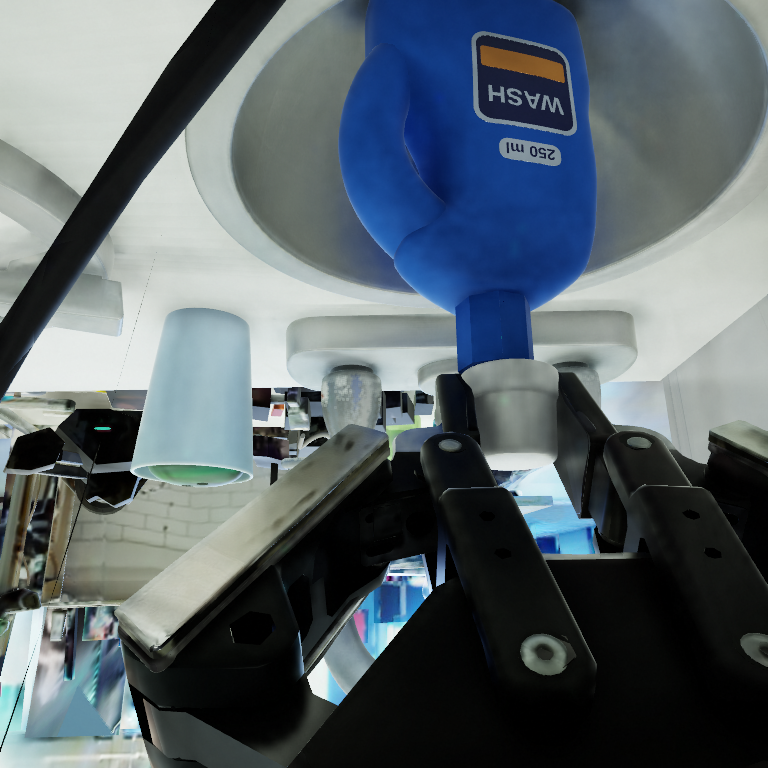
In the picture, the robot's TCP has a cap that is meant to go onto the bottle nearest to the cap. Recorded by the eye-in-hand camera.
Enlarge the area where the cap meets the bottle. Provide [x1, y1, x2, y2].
[410, 320, 590, 500]
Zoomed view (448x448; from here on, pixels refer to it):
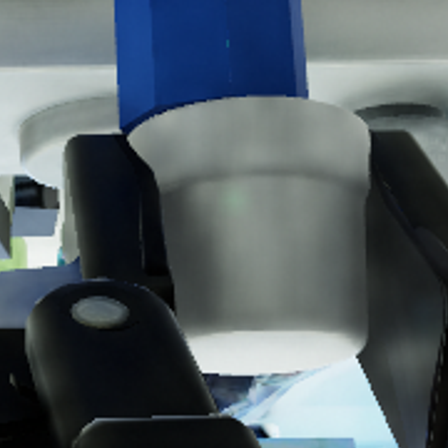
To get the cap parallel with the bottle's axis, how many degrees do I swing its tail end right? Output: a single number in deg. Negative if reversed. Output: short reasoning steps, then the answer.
Leading end at [244, 140]
20 mm back along its center line: [256, 325]
If it were straight, that would be at [258, 326]
The difference has a component of 1.1 px left
At about 10.06 px/mm, that's 1.1 / 10.06 = 0.1 mm
Its tail end leans asin(0.1 / 20) = 0° that way
Answer: 0
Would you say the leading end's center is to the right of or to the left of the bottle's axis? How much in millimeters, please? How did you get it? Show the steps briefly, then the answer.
Leading end at [244, 140], bottle at [214, 129]
Gap along the axis ≈ 1.4 mm
Pushed straight on, it lands at [243, 128]
Its miss has a component of 28.7 px right
Scale that way ≈ 9.6 px/mm
Offset = 28.7 / 9.6 = 3.0 mm
Answer: 3.0 mm right
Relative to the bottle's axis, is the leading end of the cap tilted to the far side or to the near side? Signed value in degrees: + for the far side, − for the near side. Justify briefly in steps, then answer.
Leading end at [244, 140]
20 mm back along its center line: [256, 325]
If it were straight, that would be at [258, 326]
The difference has a component of 1.3 px to the near side
At about 2.08 px/mm, that's 1.3 / 2.08 = 0.6 mm
Its tail end leans asin(0.6 / 20) = 2° that way, so its leading end points to the far side
Answer: 2
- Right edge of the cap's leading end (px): [368, 132]
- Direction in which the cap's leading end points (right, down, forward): [0.00, -0.94, 0.34]
